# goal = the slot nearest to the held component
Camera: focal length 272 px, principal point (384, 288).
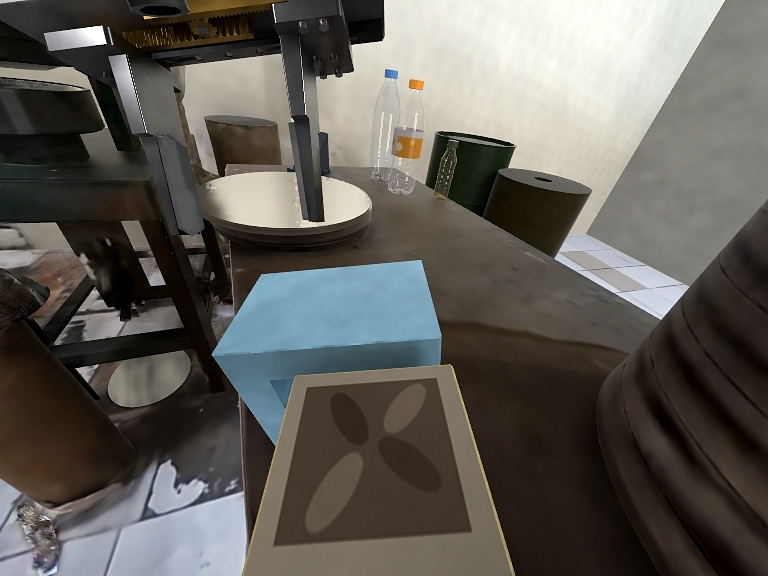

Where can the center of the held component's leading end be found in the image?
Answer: (375, 385)
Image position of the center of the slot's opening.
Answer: (340, 390)
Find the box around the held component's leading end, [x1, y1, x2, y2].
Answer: [293, 362, 452, 406]
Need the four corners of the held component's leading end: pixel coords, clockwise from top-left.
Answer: (293, 374), (452, 362), (448, 396), (307, 406)
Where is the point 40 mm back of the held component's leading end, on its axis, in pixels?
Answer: (377, 519)
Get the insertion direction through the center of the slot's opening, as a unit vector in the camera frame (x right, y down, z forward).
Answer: [-0.02, -0.59, 0.81]
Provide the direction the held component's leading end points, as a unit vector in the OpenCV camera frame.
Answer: [-0.04, -0.59, 0.81]
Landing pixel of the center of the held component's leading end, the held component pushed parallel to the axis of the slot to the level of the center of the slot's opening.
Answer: (375, 358)
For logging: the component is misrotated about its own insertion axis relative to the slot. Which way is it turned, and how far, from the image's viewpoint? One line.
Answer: clockwise 2 degrees
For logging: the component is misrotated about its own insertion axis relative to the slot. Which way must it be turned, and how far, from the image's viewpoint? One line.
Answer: counterclockwise 2 degrees
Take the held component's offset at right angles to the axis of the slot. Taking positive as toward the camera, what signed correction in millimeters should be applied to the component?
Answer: -24.0 mm
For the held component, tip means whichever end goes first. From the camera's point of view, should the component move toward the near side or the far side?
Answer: Toward the far side.
